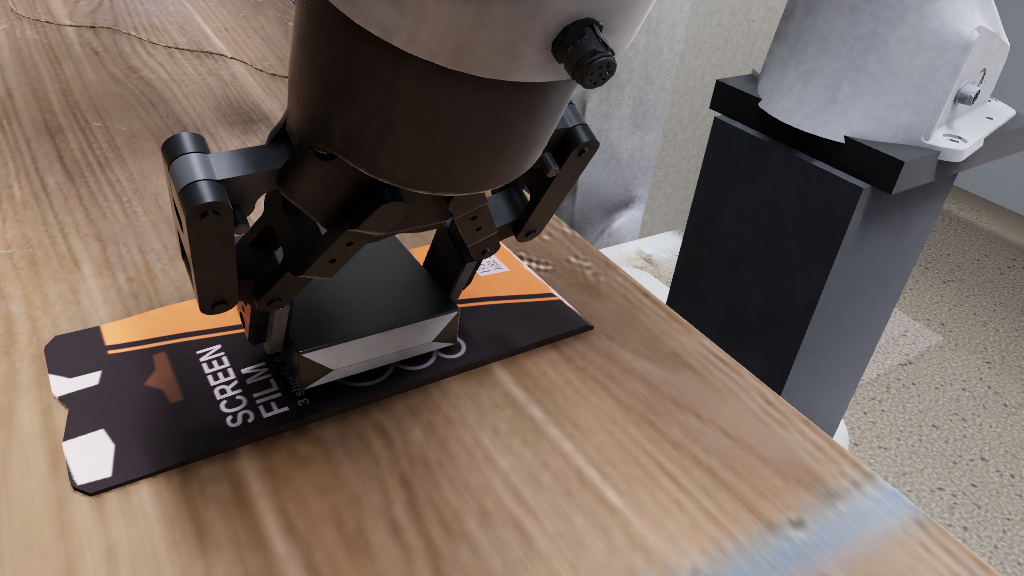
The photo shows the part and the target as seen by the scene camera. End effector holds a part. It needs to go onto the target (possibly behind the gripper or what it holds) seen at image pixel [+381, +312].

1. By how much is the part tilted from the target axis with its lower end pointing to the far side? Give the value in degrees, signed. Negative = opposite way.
1
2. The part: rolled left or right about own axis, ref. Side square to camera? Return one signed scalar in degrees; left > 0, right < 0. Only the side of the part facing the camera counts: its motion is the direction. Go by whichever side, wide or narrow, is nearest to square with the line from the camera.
-21
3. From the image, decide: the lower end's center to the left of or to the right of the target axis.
left
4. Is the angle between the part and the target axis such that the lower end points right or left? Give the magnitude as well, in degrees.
1° left
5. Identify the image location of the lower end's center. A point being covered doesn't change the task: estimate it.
(342, 306)
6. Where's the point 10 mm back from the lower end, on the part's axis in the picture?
(341, 288)
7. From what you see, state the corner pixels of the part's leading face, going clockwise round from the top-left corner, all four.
(234, 271), (373, 242), (458, 344), (300, 392)
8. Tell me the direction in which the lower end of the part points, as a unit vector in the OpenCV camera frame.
[-0.11, 0.82, 0.57]
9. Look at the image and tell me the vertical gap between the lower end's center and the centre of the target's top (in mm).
3.6
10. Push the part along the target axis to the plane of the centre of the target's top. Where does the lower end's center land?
(342, 313)
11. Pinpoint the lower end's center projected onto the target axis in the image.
(381, 305)
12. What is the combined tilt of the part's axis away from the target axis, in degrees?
1
